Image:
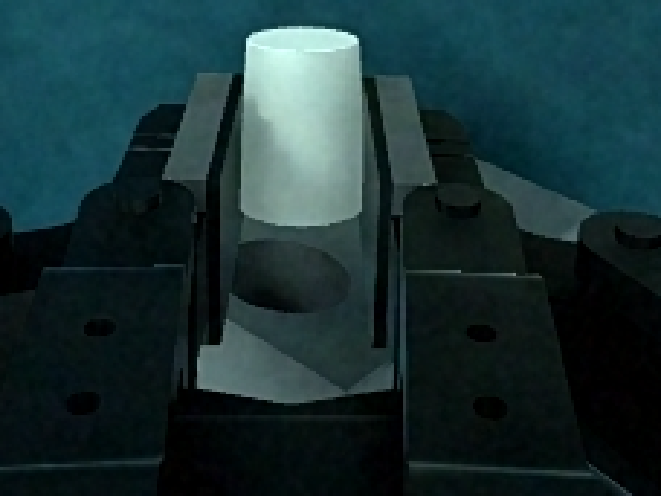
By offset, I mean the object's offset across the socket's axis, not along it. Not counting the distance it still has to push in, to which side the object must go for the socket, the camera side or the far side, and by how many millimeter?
To the far side, 15 mm.
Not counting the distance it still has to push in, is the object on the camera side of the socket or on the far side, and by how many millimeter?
On the camera side, 15 mm.
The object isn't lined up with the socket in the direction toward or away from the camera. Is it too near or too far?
Too near
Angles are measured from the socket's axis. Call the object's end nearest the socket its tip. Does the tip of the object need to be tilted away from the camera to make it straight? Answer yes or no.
yes
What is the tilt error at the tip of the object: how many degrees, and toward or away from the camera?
5° toward the camera
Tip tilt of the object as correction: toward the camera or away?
As correction, the tip should be tilted 5° away from the camera.
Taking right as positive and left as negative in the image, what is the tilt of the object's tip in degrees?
9°
